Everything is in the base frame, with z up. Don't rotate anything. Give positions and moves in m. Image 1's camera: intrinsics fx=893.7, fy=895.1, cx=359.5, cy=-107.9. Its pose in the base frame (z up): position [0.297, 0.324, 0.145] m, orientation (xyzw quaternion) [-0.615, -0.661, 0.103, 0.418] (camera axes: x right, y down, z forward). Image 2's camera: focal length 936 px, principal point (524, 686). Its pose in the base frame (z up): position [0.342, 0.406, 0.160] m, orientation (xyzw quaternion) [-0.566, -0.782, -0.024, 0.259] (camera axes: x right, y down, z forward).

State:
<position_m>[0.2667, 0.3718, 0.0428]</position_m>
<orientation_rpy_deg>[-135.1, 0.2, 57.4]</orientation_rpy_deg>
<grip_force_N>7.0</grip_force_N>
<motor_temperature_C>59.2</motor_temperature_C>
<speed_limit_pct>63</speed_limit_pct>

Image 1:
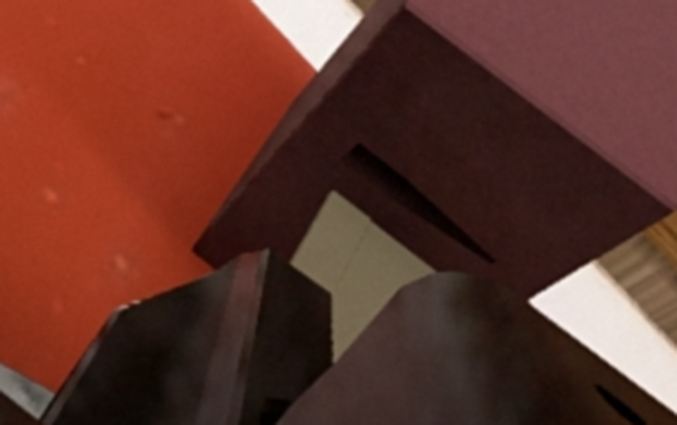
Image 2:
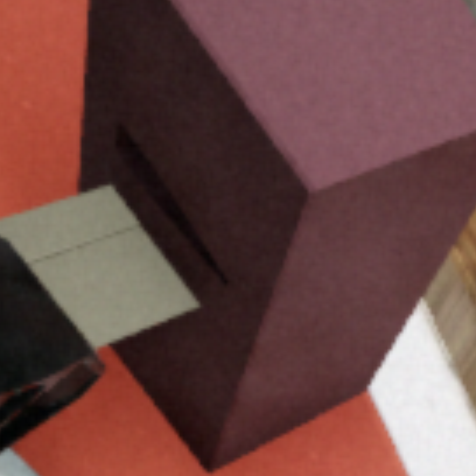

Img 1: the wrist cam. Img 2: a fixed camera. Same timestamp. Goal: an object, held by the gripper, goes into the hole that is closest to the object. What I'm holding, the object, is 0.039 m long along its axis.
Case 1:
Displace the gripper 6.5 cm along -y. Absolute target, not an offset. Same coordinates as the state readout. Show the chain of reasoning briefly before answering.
Now at [0.2667, 0.3718, 0.0428]
Move by [0.0000, -0.0650, 0.0000]
x: 0.2667 + 0.0000 = 0.2667
y: 0.3718 - 0.0650 = 0.3068
z: 0.0428 + 0.0000 = 0.0428
=> [0.2667, 0.3068, 0.0428]
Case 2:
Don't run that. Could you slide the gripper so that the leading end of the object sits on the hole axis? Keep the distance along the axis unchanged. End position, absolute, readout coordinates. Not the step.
[0.2669, 0.3722, 0.0499]
